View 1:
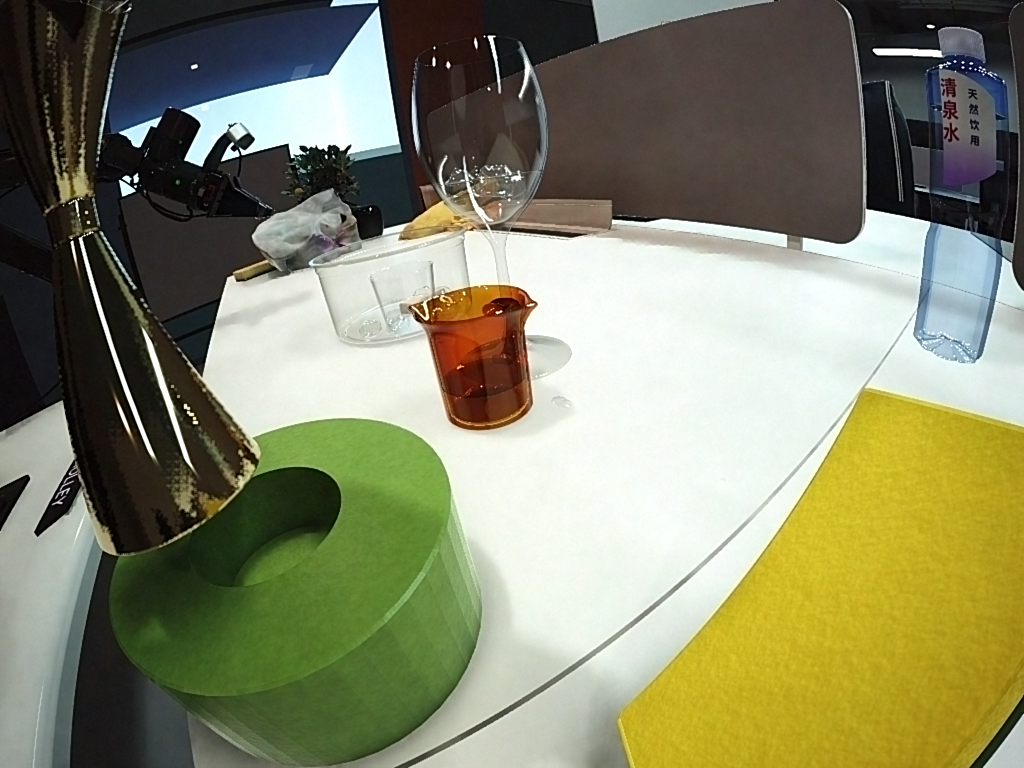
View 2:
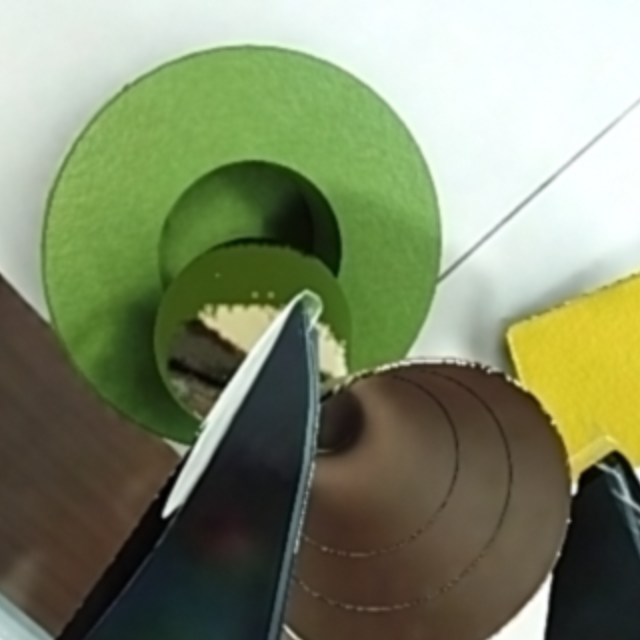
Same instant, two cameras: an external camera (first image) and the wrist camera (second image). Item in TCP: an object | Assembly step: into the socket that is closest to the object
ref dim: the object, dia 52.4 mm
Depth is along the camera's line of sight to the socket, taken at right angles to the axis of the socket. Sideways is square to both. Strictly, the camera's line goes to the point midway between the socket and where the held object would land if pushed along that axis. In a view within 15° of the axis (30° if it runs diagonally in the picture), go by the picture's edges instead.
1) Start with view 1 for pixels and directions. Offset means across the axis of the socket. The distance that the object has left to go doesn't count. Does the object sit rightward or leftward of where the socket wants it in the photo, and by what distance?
Leftward, 17.6 mm
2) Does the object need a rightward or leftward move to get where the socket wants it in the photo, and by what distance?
Rightward, 17.6 mm
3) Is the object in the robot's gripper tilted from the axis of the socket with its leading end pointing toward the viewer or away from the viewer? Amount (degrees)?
toward, 4°
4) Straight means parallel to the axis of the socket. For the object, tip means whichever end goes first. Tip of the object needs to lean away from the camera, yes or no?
Yes
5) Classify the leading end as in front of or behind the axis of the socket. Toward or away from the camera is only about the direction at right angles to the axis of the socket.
in front
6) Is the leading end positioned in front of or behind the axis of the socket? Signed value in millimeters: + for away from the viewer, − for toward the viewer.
-5.8
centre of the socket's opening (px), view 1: [260, 519]
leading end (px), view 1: [175, 490]
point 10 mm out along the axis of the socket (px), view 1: [246, 494]
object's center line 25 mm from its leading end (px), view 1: [132, 403]
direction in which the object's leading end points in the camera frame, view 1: [0.19, 0.90, 0.40]
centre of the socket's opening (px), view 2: [251, 254]
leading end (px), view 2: [254, 337]
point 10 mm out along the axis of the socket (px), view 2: [260, 260]
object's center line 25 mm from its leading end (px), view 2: [272, 358]
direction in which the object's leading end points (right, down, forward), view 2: [-0.31, -0.27, 0.91]
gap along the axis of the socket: 25.2 mm
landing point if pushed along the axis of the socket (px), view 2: [234, 316]
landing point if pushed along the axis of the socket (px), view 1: [219, 559]
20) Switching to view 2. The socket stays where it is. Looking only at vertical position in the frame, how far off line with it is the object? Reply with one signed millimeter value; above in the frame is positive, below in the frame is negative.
-17.6 mm
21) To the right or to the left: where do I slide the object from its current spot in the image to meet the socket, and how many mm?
To the right, 5.7 mm
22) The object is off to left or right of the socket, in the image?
Left
